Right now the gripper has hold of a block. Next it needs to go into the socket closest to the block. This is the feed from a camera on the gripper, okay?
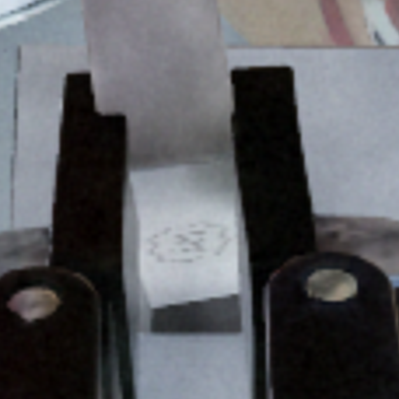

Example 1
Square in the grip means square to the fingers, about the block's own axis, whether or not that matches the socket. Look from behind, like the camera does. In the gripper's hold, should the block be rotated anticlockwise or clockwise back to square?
It should be rotated clockwise by 6 degrees.
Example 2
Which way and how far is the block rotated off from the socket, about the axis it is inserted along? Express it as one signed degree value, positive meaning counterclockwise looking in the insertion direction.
+10°
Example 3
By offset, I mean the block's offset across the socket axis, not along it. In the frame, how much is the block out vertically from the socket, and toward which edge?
3.1 mm, toward the top edge
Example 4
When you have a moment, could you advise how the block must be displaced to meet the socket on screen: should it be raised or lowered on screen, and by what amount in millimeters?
Lowered, 3.1 mm
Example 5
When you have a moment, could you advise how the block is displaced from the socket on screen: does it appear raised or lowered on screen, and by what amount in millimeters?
Raised, 3.1 mm
